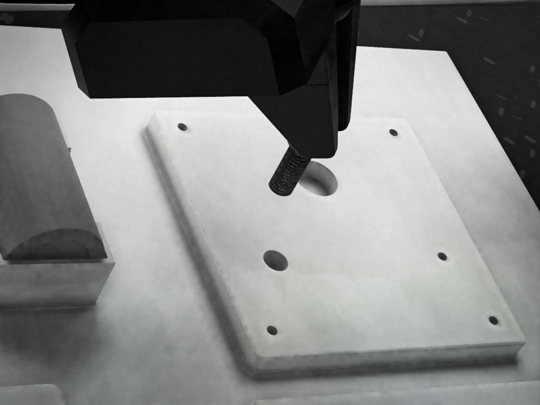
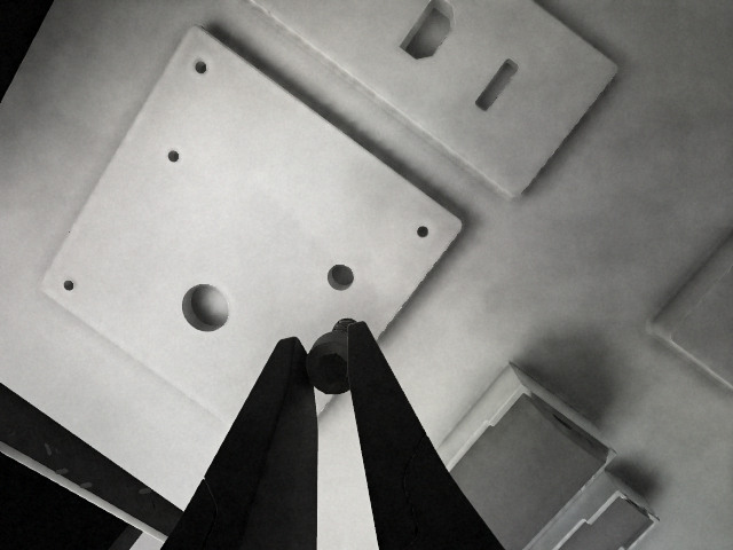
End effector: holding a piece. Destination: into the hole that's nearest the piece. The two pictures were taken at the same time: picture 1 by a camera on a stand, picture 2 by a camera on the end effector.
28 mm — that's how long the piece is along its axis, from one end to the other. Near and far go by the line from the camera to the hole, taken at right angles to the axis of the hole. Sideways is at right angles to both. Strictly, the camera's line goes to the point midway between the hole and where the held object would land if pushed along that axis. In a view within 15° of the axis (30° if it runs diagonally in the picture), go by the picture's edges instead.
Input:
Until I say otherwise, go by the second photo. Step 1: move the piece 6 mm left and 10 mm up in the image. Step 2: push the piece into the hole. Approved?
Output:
Yes. It's already straight, so go ahead.
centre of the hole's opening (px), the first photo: [275, 260]
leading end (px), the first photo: [280, 188]
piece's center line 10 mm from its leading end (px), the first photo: [292, 166]
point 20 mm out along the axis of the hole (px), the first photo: [299, 221]
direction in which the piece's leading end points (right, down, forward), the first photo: [-0.38, 0.67, 0.64]
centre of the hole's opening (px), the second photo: [340, 277]
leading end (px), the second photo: [347, 331]
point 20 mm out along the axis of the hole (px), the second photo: [331, 288]
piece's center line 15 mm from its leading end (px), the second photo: [340, 349]
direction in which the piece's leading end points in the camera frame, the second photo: [0.08, -0.18, 0.98]
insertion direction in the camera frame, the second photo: [0.08, -0.17, 0.98]
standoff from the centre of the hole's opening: 31 mm
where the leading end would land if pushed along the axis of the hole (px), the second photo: [358, 306]
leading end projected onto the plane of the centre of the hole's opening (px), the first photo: [243, 251]

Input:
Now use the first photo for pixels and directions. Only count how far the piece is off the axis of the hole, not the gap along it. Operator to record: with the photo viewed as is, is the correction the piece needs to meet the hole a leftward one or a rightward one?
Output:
Rightward
